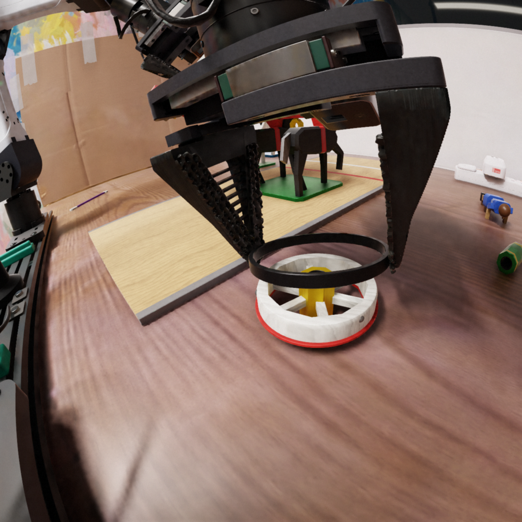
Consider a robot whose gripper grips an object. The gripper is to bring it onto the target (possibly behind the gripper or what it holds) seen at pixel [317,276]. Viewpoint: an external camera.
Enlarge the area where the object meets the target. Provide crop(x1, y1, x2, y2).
crop(220, 110, 440, 330)
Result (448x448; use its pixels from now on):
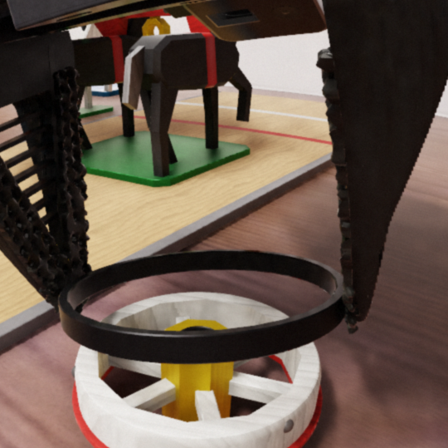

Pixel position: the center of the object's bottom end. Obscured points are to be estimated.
(202,304)

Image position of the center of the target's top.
(198,338)

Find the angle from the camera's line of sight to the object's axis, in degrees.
72 degrees

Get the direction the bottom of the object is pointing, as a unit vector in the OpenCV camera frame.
[0.12, 0.95, 0.30]

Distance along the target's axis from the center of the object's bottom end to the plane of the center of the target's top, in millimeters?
9 mm

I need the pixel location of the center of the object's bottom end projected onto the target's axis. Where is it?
(198,308)

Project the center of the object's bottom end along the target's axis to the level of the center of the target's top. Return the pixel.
(202,334)

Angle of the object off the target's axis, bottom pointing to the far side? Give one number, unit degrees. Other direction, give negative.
-12

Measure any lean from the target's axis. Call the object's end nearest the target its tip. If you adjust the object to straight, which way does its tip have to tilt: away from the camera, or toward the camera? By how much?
Away from the camera, 12 degrees

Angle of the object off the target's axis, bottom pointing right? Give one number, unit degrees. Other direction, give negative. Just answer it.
3

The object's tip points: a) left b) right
b

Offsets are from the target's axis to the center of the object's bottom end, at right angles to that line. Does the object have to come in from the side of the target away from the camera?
Yes
